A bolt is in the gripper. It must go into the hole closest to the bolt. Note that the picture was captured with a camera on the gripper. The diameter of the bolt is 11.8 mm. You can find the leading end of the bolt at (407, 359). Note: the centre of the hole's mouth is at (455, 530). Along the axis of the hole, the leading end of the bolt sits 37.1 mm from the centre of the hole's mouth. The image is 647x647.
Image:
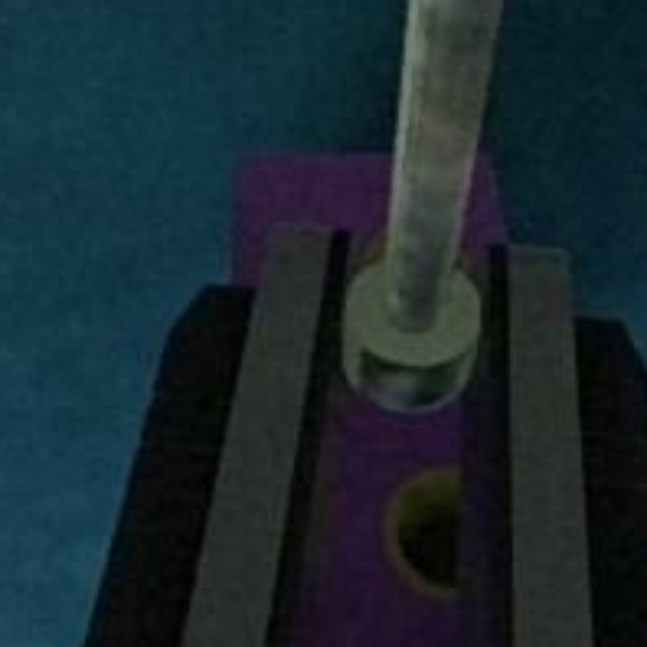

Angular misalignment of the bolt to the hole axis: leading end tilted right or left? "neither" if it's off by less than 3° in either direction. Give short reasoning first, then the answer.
Leading end at (407, 359)
30 mm back along its center line: (442, 100)
If it were straight, that would be at (443, 103)
The difference has a component of 1.7 px left
At about 14.93 px/mm, that's 1.7 / 14.93 = 0.1 mm
Its back end leans asin(0.1 / 30) = 0° that way
So: neither

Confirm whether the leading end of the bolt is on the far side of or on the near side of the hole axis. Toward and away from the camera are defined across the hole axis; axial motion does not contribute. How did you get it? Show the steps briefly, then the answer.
Leading end at (407, 359), hole at (455, 530)
Gap along the axis ≈ 37.1 mm
Pushed straight in, it lands at (382, 533)
Its miss has a component of 19.0 px to the near side
Scale that way ≈ 7.7 px/mm
Offset = 19.0 / 7.7 = 2.5 mm
So: near side

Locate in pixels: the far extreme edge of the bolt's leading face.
(419, 309)

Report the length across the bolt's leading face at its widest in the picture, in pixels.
130 px

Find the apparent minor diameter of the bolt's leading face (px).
106 px

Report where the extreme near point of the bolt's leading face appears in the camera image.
(393, 413)

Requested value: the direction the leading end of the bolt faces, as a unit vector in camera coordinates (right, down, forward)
[-0.09, 0.64, 0.76]

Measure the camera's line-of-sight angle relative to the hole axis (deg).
26°

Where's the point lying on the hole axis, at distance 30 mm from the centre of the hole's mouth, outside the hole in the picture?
(491, 398)

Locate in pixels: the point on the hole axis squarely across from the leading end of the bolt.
(503, 357)

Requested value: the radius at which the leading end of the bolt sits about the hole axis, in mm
8.9 mm
